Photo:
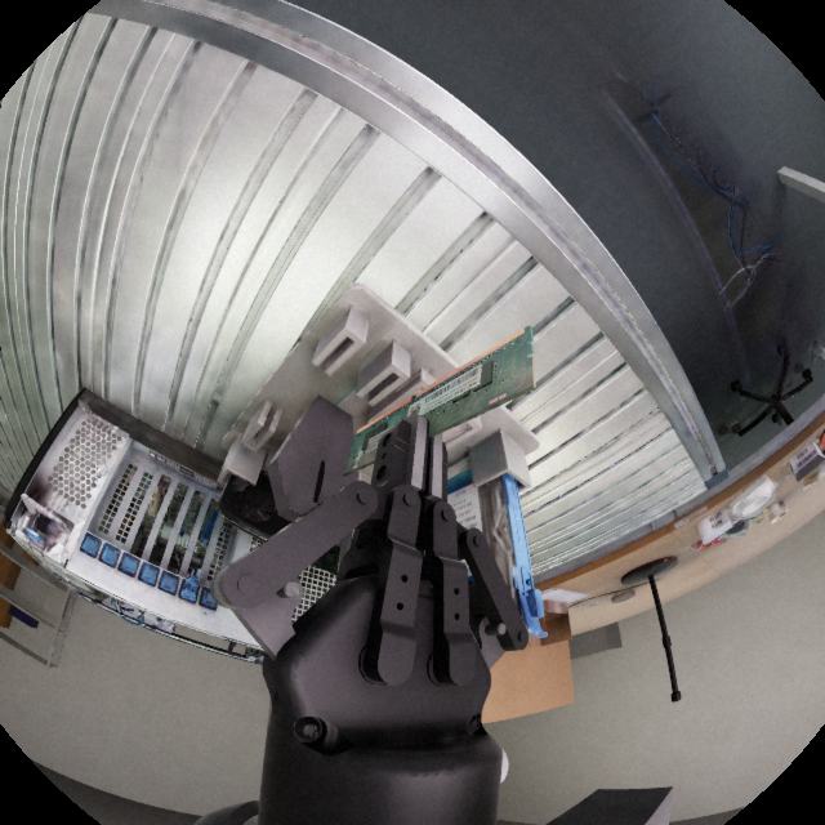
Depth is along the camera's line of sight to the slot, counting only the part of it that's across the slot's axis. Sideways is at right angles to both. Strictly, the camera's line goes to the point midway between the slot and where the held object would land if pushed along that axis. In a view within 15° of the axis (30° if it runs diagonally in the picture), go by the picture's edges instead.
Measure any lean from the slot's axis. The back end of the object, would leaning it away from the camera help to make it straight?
Yes

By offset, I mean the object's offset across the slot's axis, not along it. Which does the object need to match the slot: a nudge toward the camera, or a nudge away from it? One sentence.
It needs a nudge toward the camera.

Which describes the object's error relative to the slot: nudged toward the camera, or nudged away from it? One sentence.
It's nudged away from the camera.

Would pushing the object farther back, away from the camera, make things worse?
Yes

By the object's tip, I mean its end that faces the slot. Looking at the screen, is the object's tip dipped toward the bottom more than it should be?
No

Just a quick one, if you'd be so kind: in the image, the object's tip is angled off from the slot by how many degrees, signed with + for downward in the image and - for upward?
-4°

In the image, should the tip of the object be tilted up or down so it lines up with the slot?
down

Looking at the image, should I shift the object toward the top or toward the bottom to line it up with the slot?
Shift it toward the bottom of the image.

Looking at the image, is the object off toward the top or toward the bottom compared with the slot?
It's off toward the top of the image.

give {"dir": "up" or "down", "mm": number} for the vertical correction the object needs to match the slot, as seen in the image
{"dir": "down", "mm": 3.1}
